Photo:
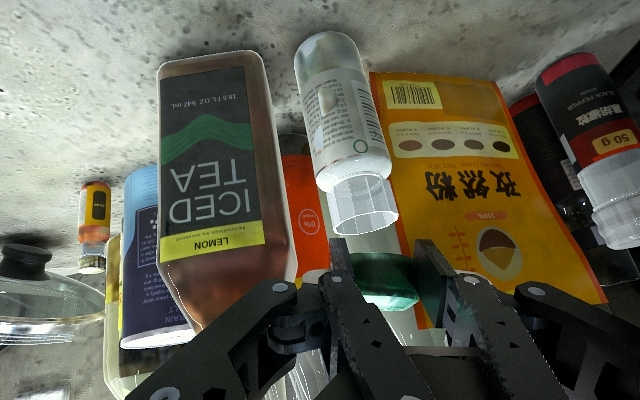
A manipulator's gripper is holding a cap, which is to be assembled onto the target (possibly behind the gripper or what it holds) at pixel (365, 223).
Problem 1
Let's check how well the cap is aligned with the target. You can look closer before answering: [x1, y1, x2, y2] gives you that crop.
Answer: [300, 190, 430, 320]
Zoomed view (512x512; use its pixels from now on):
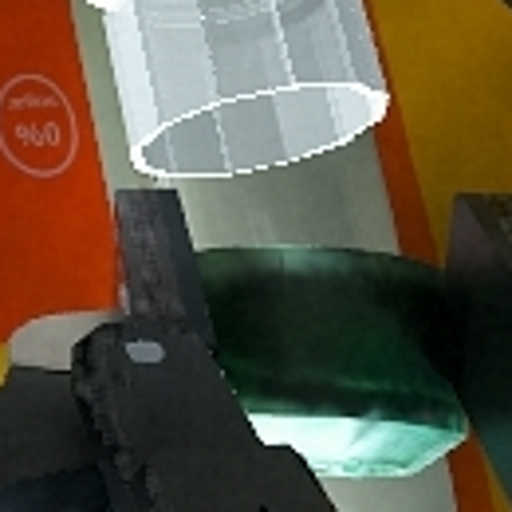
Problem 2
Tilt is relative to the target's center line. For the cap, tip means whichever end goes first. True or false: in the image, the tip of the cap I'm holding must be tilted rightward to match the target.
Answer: False
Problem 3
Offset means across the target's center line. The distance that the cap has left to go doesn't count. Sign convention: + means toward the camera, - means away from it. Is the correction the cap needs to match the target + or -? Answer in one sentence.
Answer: The correction is +.
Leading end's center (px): (293, 276)
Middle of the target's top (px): (258, 133)
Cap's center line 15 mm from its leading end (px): (294, 399)
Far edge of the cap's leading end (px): (300, 302)
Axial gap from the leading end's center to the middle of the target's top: 18.2 mm
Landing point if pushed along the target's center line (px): (260, 139)
